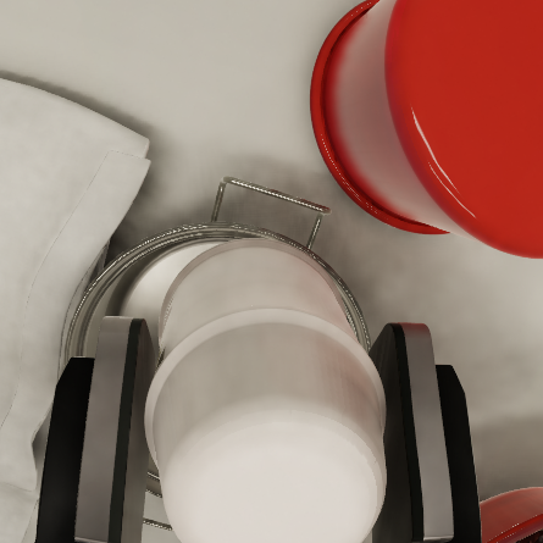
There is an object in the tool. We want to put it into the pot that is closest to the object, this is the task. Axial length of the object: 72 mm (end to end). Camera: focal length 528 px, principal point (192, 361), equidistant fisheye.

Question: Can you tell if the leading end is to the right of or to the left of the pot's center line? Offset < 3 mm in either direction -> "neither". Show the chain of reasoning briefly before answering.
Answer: Leading end at (252, 331), pot at (218, 382)
Gap along the axis ≈ 28.0 mm
Pushed straight in, it lands at (248, 300)
Its miss has a component of 33.2 px right
Scale that way ≈ 3.31 px/mm
Offset = 33.2 / 3.31 = 10.0 mm
Answer: right

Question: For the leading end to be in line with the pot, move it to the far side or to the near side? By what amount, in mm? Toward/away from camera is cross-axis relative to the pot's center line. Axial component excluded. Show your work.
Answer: Leading end at (252, 331), pot at (218, 382)
Gap along the axis ≈ 28.0 mm
Pushed straight in, it lands at (248, 300)
Its miss has a component of 80.9 px to the near side
Scale that way ≈ 3.12 px/mm
Offset = 80.9 / 3.12 = 25.9 mm
Answer: far side, 25.9 mm

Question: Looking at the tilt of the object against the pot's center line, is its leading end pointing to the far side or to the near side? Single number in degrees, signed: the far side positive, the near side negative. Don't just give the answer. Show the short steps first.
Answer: If it were straight, the object would be seen about 19° from end-on
It's seen about 18° from end-on
Its back end leans 19 - 18 = 1° to the near side, so its leading end points to the far side
Answer: 1
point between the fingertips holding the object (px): (263, 330)
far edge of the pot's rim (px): (223, 505)
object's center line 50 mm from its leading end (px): (267, 430)
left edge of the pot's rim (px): (69, 386)
